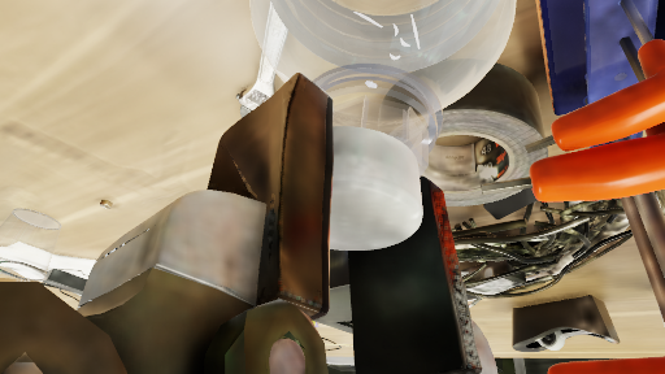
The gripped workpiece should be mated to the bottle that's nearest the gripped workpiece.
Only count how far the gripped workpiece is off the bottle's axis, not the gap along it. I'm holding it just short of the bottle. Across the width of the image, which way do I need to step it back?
To the right.

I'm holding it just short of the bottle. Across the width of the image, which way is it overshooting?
To the left.

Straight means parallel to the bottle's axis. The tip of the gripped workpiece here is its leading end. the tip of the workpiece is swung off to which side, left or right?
left

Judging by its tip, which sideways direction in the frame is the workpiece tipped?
Left
